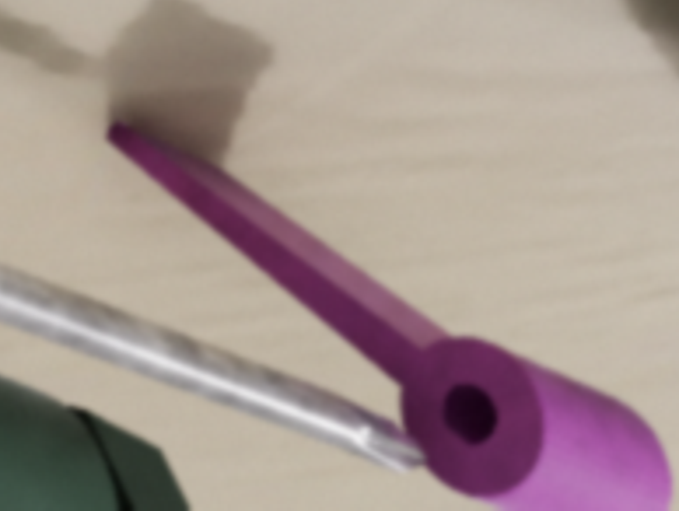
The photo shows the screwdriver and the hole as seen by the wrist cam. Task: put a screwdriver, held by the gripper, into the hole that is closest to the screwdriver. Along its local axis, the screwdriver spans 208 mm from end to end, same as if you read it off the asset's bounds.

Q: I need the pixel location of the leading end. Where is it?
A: (421, 458)
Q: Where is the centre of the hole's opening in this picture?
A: (469, 414)
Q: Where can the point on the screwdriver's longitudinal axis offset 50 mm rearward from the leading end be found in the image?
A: (127, 344)
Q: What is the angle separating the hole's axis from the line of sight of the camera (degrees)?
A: 33°
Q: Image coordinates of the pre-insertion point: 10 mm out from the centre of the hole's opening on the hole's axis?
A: (414, 391)
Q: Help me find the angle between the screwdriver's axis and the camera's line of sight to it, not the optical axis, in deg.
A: 33°
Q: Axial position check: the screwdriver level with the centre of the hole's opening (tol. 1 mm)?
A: Yes
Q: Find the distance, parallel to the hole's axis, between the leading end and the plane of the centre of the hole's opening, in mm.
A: 0.6 mm
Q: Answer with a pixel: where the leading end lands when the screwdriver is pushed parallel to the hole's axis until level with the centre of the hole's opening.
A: (424, 459)
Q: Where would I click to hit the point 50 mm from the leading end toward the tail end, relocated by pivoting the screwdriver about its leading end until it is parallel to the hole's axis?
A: (127, 340)
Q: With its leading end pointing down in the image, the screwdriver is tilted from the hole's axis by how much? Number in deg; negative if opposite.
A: 0
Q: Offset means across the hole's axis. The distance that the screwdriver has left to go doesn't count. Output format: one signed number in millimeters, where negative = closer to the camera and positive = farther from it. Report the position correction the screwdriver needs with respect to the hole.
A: -4.1
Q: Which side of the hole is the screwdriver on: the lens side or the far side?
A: the far side
